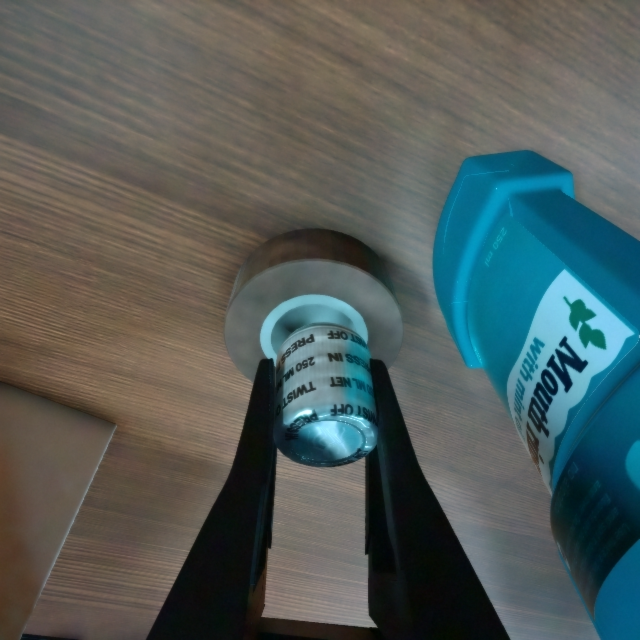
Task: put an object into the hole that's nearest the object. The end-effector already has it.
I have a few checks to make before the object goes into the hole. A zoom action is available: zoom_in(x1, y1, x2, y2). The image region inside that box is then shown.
zoom_in(190, 240, 420, 470)
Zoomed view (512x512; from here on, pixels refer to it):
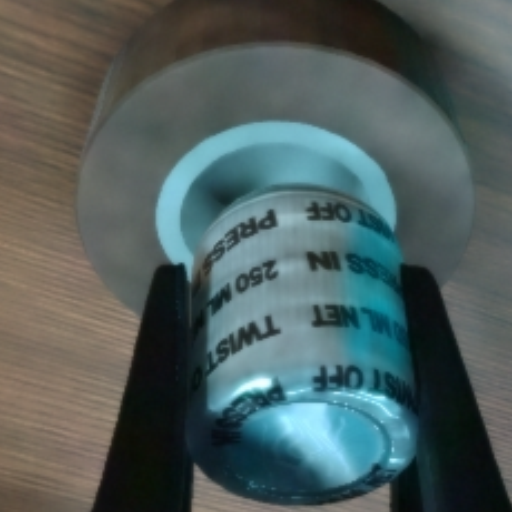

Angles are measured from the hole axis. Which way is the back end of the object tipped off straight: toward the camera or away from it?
The back end is tipped away from the camera.

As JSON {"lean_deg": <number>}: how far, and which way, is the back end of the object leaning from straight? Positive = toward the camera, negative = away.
{"lean_deg": -5}

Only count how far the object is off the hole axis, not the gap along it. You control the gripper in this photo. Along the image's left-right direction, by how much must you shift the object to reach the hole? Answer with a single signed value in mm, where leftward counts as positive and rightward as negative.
+3.3 mm

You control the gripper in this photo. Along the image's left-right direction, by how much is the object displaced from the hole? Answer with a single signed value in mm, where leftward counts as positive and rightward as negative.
-3.3 mm

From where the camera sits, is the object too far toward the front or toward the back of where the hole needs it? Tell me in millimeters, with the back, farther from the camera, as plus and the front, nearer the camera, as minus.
-4.6 mm

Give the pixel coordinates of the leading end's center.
(296, 250)

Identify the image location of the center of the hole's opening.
(276, 222)

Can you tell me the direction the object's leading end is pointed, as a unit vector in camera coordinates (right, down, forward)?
[-0.02, -0.65, 0.76]

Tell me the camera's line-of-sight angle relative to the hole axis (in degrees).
39 degrees

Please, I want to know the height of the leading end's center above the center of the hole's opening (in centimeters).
1.31 cm

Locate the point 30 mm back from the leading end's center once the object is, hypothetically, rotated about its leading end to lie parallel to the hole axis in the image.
(302, 397)

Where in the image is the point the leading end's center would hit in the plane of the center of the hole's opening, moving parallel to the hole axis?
(294, 201)
